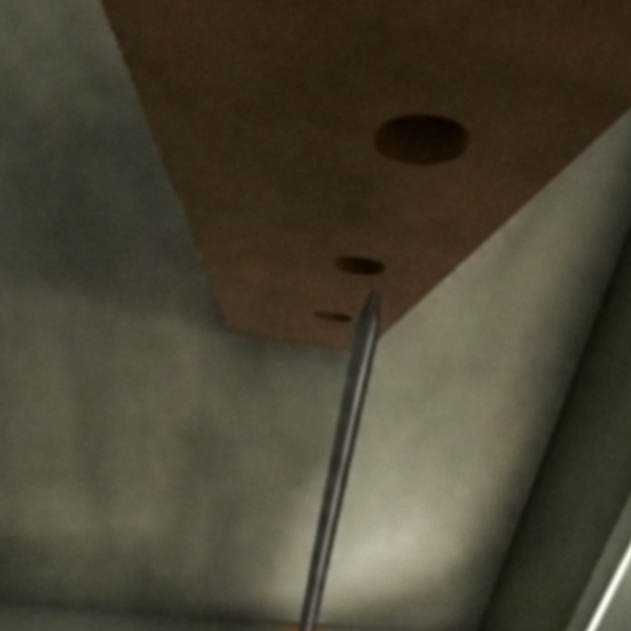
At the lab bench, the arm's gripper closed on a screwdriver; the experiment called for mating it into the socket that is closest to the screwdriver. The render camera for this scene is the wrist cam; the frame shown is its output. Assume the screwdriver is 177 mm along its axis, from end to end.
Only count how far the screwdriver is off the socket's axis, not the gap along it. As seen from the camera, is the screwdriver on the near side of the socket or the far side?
far
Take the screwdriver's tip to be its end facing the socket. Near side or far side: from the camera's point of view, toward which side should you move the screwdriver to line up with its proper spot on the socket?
Near side
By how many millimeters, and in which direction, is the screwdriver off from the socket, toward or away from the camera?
3 mm away from the camera
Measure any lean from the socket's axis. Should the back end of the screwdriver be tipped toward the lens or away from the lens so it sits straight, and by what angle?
Toward the lens, 11°
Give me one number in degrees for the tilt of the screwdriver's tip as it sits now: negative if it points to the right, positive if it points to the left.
+3°
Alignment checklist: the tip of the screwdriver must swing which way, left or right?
right
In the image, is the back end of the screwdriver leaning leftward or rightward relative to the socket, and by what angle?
Rightward, 3°
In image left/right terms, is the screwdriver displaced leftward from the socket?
No
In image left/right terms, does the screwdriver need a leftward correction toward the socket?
Yes
